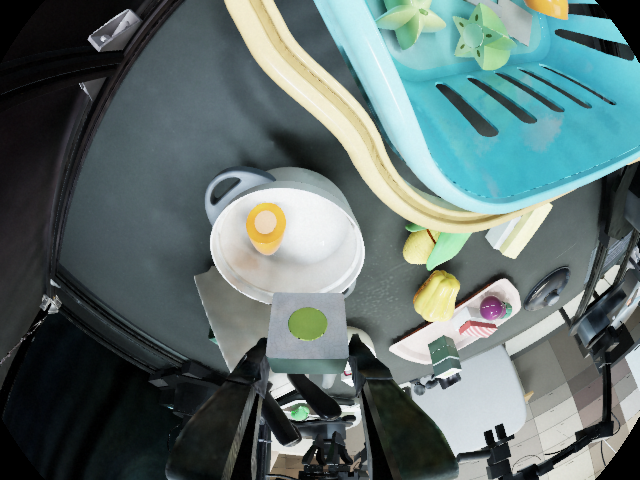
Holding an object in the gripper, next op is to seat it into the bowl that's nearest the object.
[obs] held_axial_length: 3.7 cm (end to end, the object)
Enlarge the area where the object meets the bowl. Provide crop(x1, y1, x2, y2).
crop(120, 60, 470, 410)
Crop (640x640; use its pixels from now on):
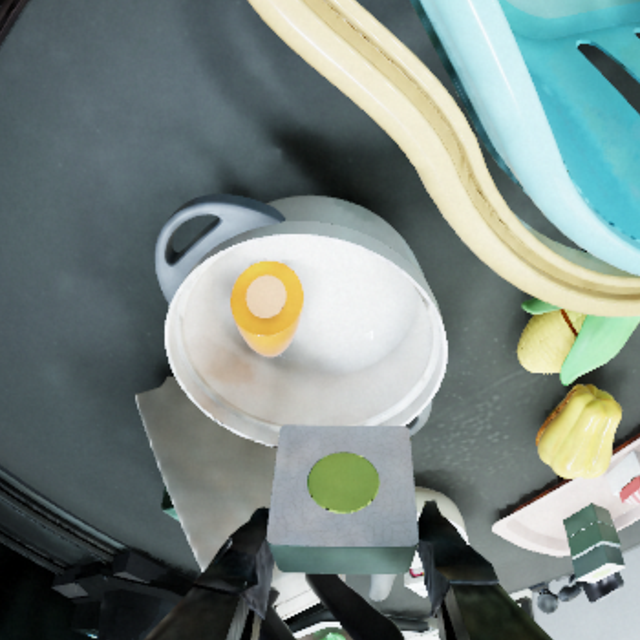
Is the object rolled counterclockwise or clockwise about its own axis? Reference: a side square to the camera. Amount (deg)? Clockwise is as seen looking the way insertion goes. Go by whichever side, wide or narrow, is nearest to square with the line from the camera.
1 degree counterclockwise
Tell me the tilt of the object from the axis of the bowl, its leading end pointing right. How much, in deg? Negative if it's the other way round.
0
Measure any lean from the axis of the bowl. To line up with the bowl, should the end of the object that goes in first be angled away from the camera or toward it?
away
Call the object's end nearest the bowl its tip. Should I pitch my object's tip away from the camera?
Yes.
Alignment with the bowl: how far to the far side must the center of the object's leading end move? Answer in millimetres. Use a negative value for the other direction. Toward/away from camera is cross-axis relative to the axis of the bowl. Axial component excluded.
16.3
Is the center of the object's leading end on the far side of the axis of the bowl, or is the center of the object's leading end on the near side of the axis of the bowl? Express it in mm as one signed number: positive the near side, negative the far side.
16.3
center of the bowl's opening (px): (303,364)
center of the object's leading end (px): (345,446)
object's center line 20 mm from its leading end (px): (343,505)
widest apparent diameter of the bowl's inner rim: 276 px
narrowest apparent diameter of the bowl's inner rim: 208 px
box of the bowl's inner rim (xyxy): [169, 238, 443, 448]
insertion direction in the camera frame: [-0.01, -0.62, 0.79]
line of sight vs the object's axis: 55 degrees
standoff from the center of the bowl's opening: 51.7 mm
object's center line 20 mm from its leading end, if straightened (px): (343,503)
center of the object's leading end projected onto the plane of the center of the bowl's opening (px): (348,337)
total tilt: 2 degrees
